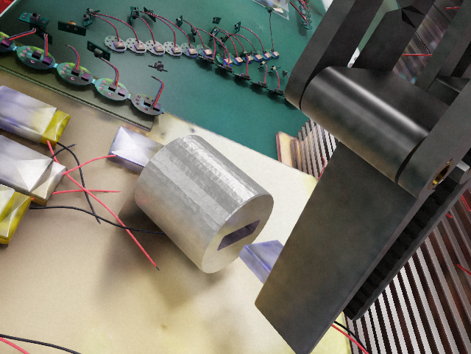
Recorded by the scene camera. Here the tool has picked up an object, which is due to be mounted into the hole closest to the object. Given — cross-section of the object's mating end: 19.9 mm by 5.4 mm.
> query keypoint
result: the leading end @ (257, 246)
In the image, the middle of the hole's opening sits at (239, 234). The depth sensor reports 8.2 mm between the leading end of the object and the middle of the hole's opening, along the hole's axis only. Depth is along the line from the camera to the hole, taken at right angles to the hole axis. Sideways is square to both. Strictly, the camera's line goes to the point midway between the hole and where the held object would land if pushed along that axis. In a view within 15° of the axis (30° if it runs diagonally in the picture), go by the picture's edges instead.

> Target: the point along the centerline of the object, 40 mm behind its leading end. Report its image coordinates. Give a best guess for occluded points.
(342, 336)
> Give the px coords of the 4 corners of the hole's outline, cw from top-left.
(223, 236), (261, 218), (253, 232), (215, 252)
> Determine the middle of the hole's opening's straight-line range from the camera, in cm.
15.8 cm
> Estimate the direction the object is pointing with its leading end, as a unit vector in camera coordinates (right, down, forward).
[-0.61, -0.60, 0.51]
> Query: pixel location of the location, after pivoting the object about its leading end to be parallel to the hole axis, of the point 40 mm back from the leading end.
(349, 329)
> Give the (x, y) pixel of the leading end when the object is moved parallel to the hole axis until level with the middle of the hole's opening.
(241, 231)
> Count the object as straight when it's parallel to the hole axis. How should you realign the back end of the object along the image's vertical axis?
Tilt it up
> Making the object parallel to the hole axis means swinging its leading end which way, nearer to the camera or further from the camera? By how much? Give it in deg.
Nearer, 6°
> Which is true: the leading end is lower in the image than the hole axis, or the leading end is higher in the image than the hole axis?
Higher
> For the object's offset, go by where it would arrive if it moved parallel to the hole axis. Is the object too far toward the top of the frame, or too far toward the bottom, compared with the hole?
Too far toward the top
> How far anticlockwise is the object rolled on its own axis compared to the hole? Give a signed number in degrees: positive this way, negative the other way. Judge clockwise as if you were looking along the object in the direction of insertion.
-11
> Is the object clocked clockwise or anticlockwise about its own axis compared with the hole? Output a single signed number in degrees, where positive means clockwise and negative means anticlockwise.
11
